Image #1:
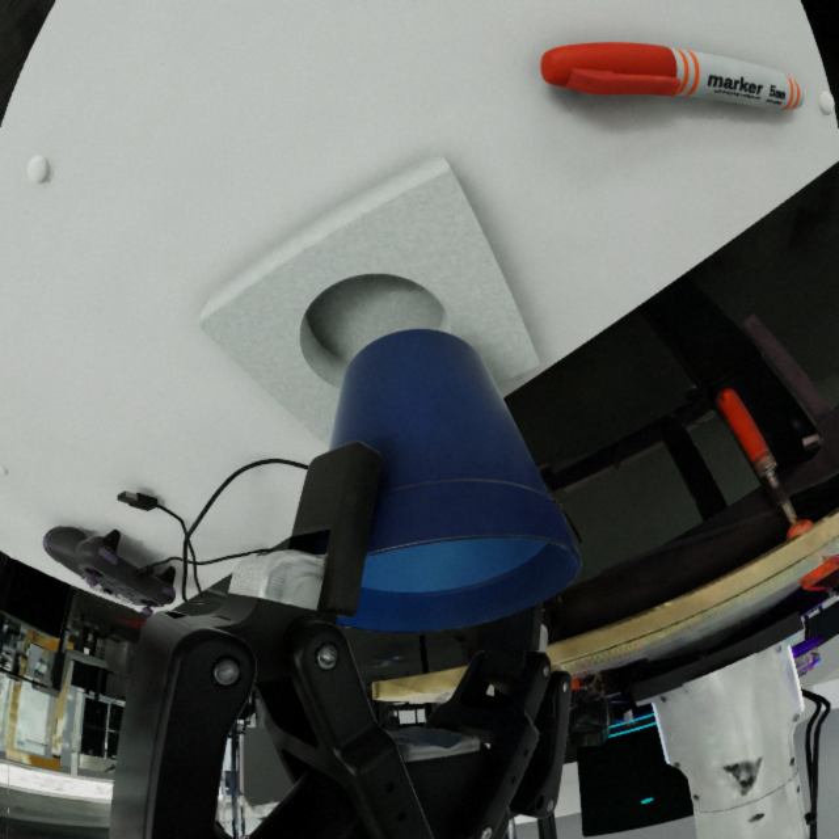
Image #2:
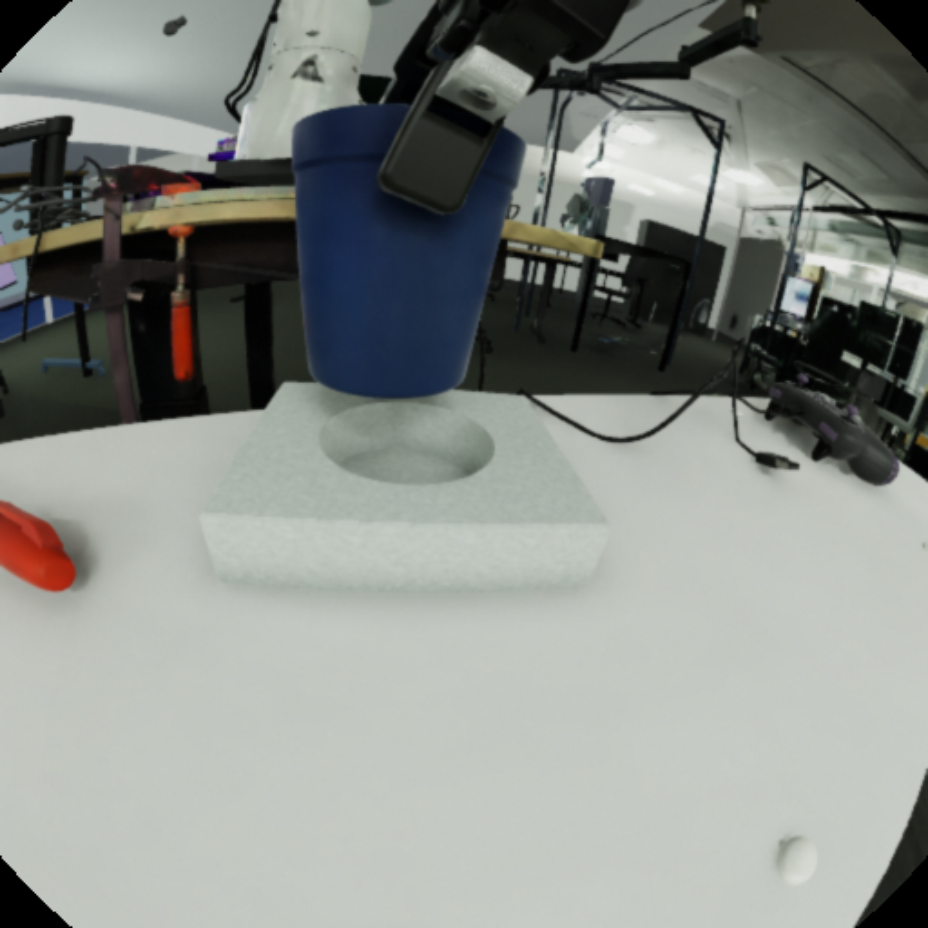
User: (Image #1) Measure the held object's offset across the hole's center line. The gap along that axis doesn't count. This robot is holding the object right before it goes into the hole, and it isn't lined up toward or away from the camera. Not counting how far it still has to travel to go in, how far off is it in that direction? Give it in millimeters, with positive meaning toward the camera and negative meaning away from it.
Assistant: -10 mm

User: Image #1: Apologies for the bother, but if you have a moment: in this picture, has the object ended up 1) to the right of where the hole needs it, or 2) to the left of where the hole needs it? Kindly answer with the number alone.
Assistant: 1
